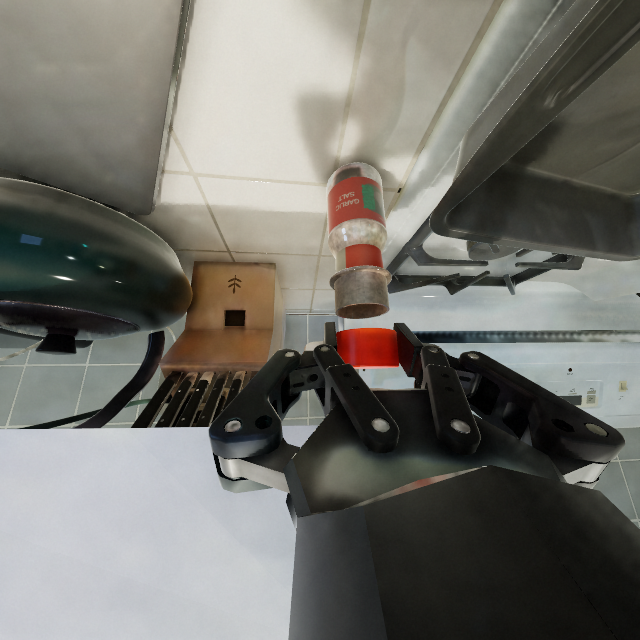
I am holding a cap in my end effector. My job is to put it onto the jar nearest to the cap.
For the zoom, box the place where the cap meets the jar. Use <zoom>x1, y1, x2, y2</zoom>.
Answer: <zoom>320, 280, 440, 400</zoom>
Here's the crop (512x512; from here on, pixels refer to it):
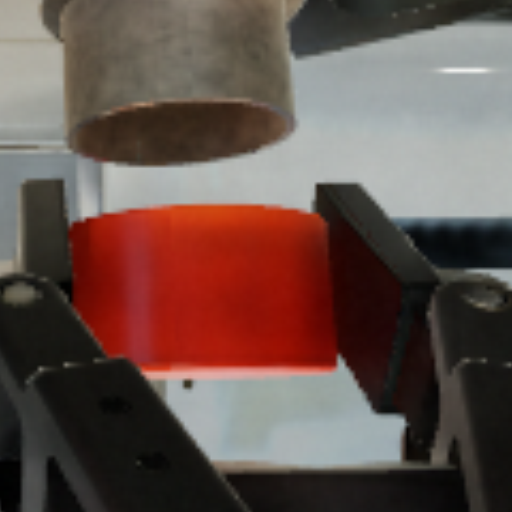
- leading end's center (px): (190, 229)
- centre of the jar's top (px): (179, 135)
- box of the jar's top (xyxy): [65, 97, 296, 166]
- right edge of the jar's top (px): (297, 127)
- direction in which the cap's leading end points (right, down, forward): [-0.01, -0.97, 0.24]
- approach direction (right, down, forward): [-0.02, -0.96, 0.27]

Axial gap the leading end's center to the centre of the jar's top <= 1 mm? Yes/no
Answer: no
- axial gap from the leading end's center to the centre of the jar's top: 15.0 mm
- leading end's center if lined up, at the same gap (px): (185, 224)
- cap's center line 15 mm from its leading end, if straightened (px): (196, 320)
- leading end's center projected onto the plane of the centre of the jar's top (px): (184, 142)

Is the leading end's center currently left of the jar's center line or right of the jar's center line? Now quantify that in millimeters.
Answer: right, 0.8 mm

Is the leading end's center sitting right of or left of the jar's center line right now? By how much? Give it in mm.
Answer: right, 0.8 mm

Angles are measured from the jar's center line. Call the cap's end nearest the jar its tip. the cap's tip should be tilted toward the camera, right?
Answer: no

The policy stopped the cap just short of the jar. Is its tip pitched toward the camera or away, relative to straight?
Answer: Its tip is pitched toward the camera.

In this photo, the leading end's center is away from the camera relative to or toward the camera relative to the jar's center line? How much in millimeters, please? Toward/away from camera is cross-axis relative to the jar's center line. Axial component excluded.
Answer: Hard to tell from this view: somewhere between 0.0 mm and 10.0 mm away. A closer look or another angle would help.
